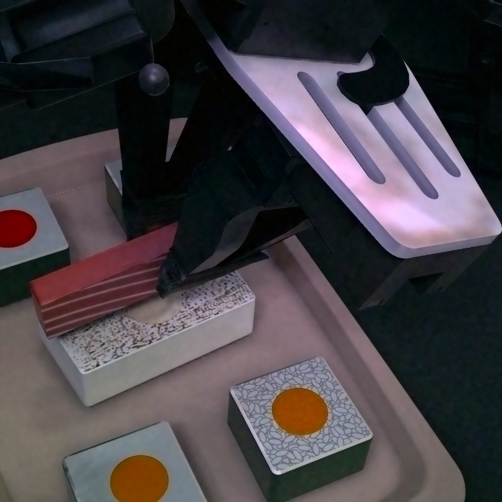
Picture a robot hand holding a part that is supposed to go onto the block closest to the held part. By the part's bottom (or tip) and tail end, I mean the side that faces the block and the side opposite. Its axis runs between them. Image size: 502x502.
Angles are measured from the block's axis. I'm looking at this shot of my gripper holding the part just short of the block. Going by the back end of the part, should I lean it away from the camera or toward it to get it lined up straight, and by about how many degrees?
Away from the camera, 11.5°
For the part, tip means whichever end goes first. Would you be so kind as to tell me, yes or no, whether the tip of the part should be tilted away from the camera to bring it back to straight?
No
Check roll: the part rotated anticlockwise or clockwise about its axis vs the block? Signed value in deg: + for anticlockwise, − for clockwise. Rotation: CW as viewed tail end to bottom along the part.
-0.9
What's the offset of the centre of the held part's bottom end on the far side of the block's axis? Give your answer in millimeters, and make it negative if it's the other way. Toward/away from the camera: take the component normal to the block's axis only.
-2
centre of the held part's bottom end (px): [144, 285]
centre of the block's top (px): [148, 299]
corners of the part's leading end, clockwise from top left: [37, 317], [232, 235], [245, 255], [48, 340]
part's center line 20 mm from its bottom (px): [142, 256]
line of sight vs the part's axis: 29.2°
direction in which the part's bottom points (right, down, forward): [-0.07, 0.52, 0.85]
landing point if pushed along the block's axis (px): [144, 304]
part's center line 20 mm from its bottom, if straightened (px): [142, 246]
